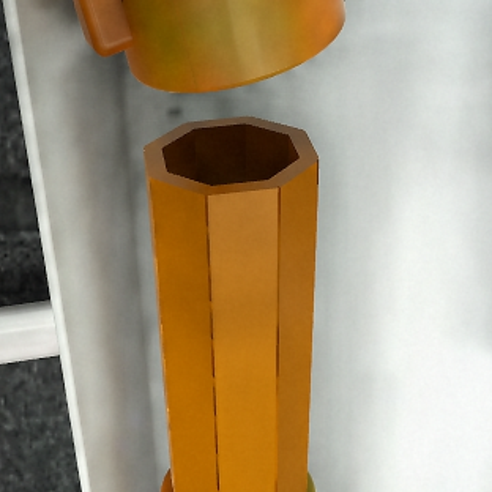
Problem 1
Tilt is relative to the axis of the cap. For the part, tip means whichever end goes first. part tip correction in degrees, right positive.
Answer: -10.7
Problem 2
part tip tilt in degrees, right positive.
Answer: 10.7
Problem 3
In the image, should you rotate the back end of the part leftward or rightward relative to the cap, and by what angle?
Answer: Rightward, 10.7°
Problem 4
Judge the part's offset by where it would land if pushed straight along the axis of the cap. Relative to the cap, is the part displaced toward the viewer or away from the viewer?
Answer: Toward the viewer
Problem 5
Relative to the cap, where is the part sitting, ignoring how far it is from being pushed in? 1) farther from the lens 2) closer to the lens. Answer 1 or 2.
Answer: 2
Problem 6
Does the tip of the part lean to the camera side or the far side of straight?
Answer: It leans to the far side, by 1.7°.
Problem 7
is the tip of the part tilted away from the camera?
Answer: yes
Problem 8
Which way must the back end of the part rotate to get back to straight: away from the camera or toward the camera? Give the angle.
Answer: Away from the camera, 1.7°
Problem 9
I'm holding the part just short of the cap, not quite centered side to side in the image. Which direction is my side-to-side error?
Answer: Leftward.
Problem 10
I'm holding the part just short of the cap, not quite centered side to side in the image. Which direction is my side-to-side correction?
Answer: Rightward.
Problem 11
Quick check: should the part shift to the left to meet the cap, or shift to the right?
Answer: It should shift to the right.
